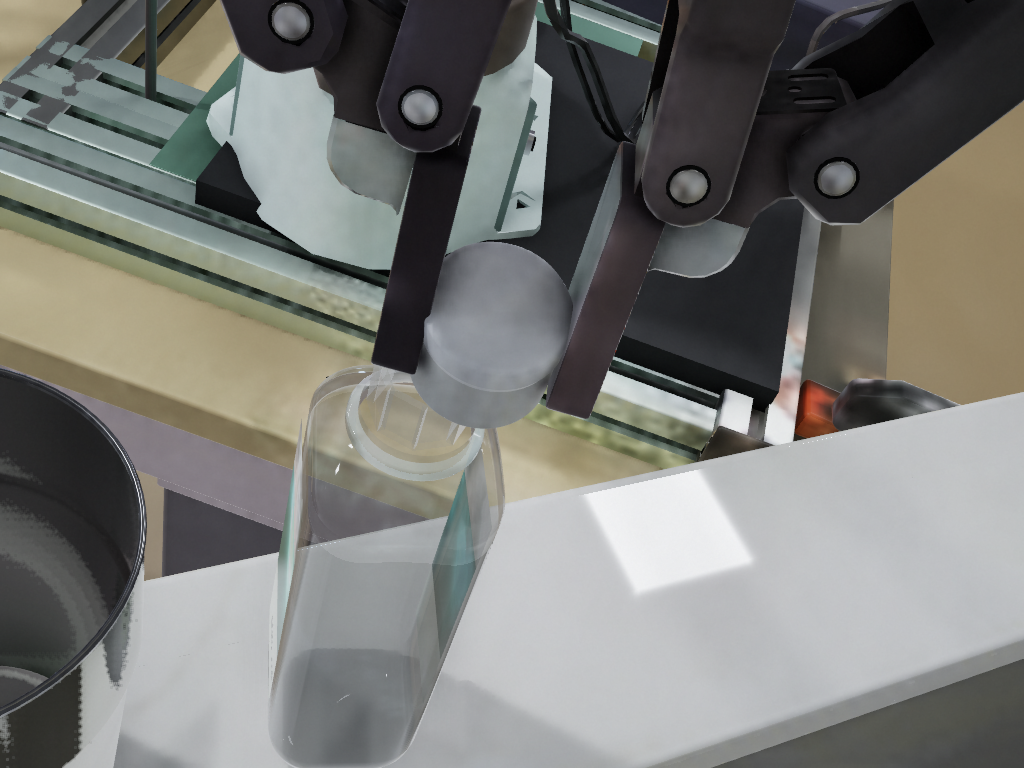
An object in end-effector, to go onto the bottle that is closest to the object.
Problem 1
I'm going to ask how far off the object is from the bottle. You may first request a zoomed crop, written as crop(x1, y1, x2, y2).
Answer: crop(270, 180, 560, 470)
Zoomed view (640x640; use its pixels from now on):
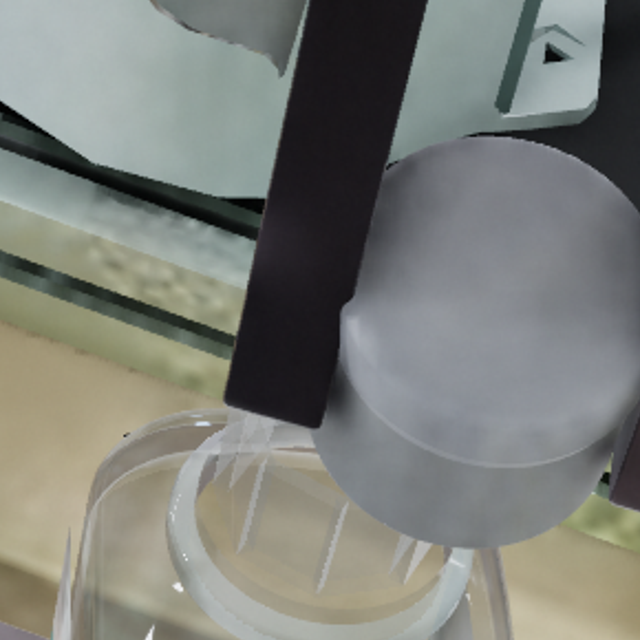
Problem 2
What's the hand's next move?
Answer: Tilt the object's tail end 15° farther from the camera, pivoting on its leading end. Move the object 7.4 mm left. Then guide it straight on.
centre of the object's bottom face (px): (460, 408)
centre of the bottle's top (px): (353, 418)
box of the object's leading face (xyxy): [304, 272, 612, 551]
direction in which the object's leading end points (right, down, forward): [-0.19, 0.45, 0.87]
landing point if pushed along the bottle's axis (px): (446, 451)
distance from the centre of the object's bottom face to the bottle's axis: 7.4 mm
